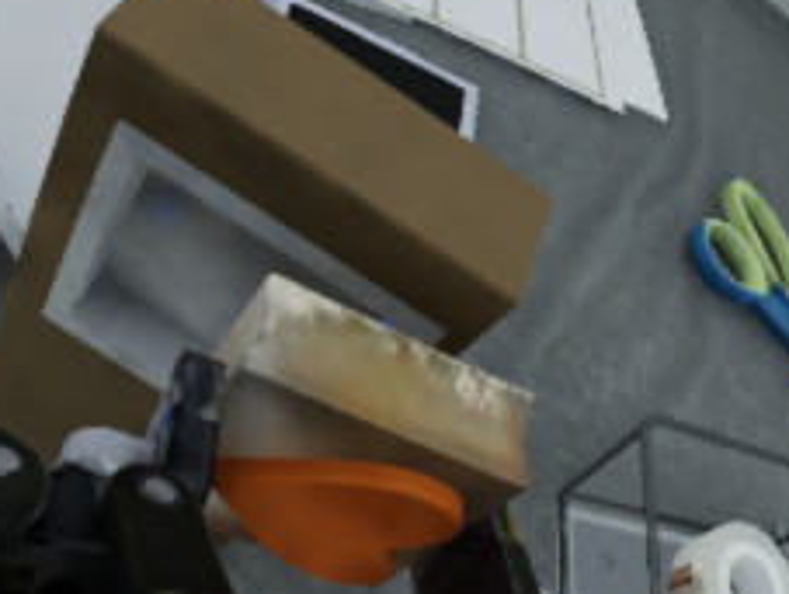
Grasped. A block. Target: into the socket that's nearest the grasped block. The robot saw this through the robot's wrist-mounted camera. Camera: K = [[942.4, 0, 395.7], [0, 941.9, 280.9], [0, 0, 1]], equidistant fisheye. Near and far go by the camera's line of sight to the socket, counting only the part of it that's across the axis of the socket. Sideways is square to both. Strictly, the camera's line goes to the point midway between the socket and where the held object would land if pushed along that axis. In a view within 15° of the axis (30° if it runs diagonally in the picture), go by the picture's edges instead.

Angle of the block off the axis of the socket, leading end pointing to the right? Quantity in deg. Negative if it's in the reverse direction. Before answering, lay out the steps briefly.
Leading end at [338, 408]
20 mm back along its center line: [317, 507]
If it were straight, that would be at [296, 501]
The difference has a component of 20.6 px to the right
At about 6.15 px/mm, that's 20.6 / 6.15 = 3.3 mm
Its rear end leans asin(3.3 / 20) = 9° that way, so its leading end points to the left
Final answer: -9
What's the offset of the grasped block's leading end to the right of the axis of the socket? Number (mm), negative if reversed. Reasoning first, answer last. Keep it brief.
Leading end at [338, 408], socket at [216, 322]
Gap along the axis ≈ 8.4 mm
Pushed straight in, it lands at [353, 372]
Its miss has a component of 145.5 px to the right
Scale that way ≈ 5.52 px/mm
Offset = 145.5 / 5.52 = 26.4 mm
Final answer: +26.4
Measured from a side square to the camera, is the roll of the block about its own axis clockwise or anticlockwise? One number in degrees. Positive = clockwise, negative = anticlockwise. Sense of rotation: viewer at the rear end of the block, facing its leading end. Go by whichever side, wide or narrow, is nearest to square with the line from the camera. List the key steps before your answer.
Across its leading end, its midline runs from [212, 352] to [454, 458]
Square to the camera, that would run from [204, 379] to [472, 435]
So it's rolled about 20° clockwise
Final answer: +20
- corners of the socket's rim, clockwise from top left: [137, 157], [404, 330], [279, 448], [68, 315]
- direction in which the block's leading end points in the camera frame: [0.13, -0.72, 0.68]
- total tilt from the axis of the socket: 10 deg
